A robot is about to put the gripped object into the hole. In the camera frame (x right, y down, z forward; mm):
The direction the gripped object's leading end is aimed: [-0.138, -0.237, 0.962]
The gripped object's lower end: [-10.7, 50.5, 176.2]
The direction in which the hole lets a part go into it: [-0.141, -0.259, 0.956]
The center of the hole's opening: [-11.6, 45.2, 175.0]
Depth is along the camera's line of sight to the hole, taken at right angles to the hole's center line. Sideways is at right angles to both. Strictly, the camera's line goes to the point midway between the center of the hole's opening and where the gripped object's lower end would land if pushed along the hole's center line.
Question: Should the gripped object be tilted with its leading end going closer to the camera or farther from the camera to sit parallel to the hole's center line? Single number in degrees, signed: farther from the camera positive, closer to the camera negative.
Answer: -1.3
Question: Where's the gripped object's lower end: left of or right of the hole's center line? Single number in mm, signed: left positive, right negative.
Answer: 0
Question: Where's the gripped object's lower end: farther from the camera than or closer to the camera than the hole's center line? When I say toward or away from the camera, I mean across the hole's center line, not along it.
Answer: farther
